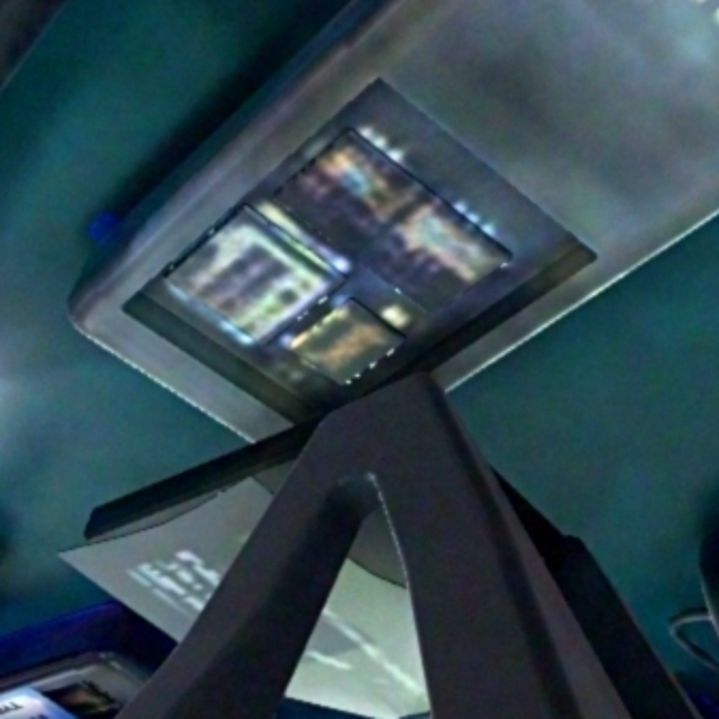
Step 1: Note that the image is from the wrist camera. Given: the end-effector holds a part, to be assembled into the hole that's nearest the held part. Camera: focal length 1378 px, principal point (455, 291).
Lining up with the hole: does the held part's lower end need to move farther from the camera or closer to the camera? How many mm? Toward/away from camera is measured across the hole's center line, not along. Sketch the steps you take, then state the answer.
Leading end at (325, 521), hole at (347, 283)
Gap along the axis ≈ 23.0 mm
Pushed straight in, it lands at (356, 388)
Its miss has a component of 99.6 px farther from the camera
Scale that way ≈ 5.08 px/mm
Offset = 99.6 / 5.08 = 19.6 mm
Answer: Closer, 19.6 mm
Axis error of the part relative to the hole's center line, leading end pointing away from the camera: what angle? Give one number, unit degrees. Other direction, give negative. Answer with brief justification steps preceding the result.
If it were straight, the part would be seen about 54° from end-on
It's seen about 56° from end-on
Its back end leans 56 - 54 = 2° farther from the camera, so its leading end points closer to the camera
Answer: -2
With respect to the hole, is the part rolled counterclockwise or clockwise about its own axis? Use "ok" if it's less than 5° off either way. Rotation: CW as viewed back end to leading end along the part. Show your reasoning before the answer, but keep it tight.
Across its leading end, its midline runs from (234, 446) to (406, 588)
Matched to the hole, that would run from (218, 455) to (424, 581)
So it's rolled about 11° clockwise
Answer: Clockwise
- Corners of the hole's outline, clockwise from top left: (115, 308), (378, 74), (602, 256), (324, 445)
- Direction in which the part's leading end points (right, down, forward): [0.13, -0.70, 0.70]
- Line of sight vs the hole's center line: 45°
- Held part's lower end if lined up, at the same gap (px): (312, 416)
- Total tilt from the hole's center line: 2°
